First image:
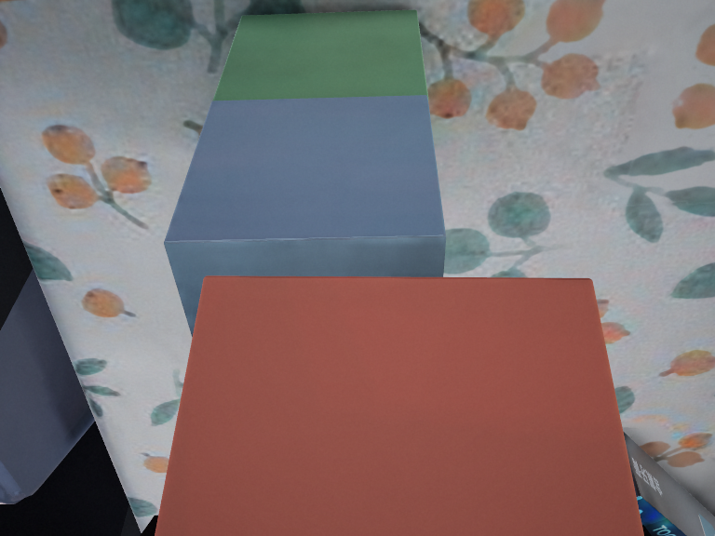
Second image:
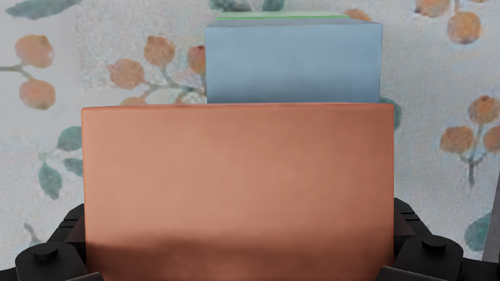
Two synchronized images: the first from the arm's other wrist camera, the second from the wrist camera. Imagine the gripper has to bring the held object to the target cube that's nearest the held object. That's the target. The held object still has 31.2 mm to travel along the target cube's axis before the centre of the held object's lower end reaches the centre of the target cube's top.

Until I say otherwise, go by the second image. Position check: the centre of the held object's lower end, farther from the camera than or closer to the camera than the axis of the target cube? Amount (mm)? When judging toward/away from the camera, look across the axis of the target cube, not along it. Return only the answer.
22.4 mm farther
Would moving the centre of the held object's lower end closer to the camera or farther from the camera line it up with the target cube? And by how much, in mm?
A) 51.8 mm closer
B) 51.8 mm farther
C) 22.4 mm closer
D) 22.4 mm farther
C
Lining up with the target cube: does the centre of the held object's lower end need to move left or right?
right
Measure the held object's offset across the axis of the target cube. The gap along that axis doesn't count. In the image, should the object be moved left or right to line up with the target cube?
Right
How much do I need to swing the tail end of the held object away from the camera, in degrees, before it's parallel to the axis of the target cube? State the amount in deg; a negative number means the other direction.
11
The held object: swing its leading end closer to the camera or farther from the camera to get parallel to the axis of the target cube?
closer
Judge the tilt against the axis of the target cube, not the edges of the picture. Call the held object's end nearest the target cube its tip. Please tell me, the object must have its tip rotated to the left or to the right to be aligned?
To the right.
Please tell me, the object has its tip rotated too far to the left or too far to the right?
Too far to the left.
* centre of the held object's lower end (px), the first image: (394, 365)
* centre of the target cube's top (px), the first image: (314, 335)
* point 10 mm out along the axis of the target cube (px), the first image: (312, 363)
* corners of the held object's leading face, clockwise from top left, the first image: (203, 273), (593, 276), (528, 430), (261, 426)
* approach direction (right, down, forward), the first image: [0.01, -0.68, 0.73]
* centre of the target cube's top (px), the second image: (293, 113)
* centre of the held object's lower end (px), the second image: (240, 200)
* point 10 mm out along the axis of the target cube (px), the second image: (295, 119)
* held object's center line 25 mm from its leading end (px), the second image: (240, 215)
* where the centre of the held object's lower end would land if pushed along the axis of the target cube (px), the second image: (241, 172)
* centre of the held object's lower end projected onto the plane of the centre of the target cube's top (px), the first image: (390, 269)
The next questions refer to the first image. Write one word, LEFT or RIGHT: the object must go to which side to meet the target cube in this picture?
LEFT
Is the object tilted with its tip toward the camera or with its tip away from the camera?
It's tilted 12° with its tip toward the camera.
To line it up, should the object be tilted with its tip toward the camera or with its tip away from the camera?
Tilt it 12° with its tip away from the camera.
